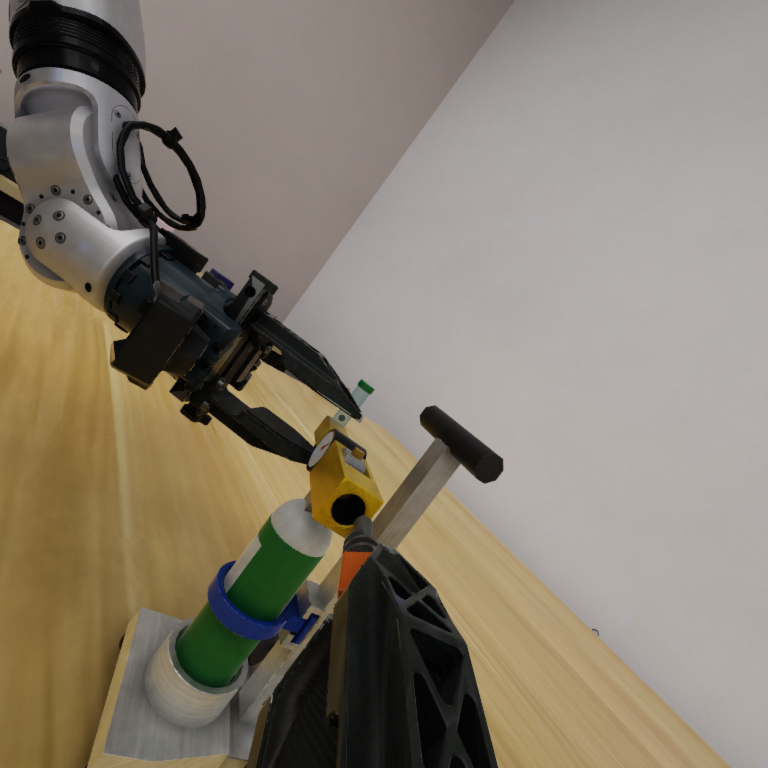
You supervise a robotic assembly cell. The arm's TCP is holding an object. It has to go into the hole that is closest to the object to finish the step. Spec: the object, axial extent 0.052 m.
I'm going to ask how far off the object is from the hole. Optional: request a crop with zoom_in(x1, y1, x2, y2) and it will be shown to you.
zoom_in(300, 480, 420, 600)
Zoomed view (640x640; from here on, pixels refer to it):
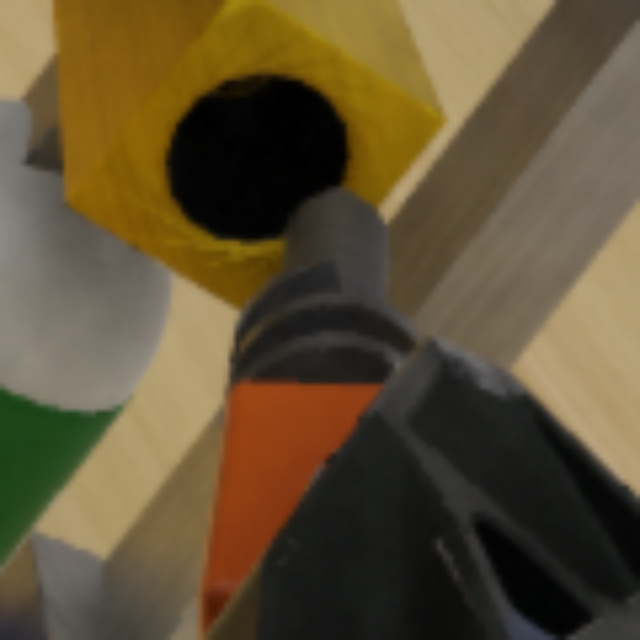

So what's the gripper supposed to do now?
Tilt the object's back end 11° to the right, pivoting on its leading end. Shift the object 4.7 mm to the left and 2.4 mm nearer to the camera. Then guide it straight in.
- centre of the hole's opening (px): [260, 161]
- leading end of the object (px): [339, 202]
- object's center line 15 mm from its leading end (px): [328, 336]
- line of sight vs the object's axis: 33°
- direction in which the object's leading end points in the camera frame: [0.00, -0.27, 0.96]
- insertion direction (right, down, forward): [-0.18, -0.21, 0.96]
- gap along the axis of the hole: 3.9 mm
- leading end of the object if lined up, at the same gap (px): [266, 189]
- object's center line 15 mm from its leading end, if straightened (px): [371, 322]
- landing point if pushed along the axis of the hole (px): [332, 174]
